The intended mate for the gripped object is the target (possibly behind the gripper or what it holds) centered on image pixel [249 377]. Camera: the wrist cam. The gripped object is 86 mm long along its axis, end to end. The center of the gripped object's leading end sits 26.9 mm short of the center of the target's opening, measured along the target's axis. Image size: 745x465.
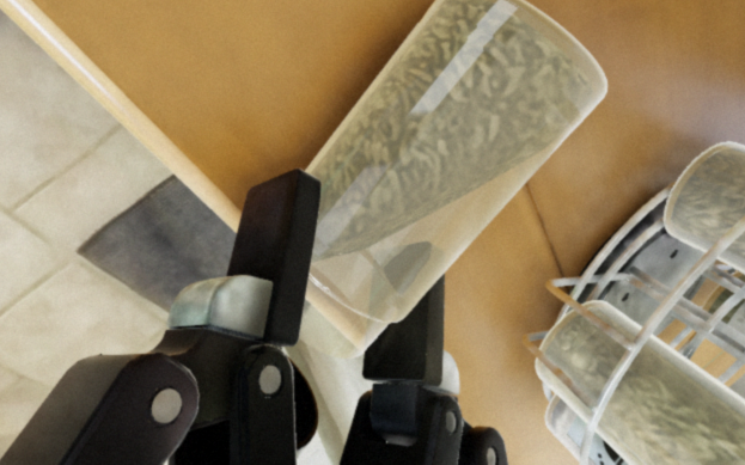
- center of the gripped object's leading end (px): (308, 298)
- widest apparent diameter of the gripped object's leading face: 150 px
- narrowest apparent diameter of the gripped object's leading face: 65 px
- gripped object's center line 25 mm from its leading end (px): (365, 229)
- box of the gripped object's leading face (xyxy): [246, 247, 366, 359]
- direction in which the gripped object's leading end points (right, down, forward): [-0.60, 0.77, 0.22]
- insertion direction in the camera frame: [-0.56, 0.81, 0.17]
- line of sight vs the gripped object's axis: 64.9°
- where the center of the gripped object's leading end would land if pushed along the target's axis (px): (255, 372)
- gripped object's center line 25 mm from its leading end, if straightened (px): (361, 224)
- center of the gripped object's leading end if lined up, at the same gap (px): (304, 301)

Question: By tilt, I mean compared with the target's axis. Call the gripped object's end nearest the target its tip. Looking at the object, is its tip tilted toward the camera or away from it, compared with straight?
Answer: away

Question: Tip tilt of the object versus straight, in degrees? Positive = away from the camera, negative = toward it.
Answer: +2.7°

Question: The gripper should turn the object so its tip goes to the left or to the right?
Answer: So the tip goes to the right.

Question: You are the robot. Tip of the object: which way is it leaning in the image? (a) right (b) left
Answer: b

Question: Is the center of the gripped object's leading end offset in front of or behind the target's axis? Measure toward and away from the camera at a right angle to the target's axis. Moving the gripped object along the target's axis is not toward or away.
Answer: behind

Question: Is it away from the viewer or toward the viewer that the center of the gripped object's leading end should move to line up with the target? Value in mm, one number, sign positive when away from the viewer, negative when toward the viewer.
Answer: -4
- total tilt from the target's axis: 4.9°
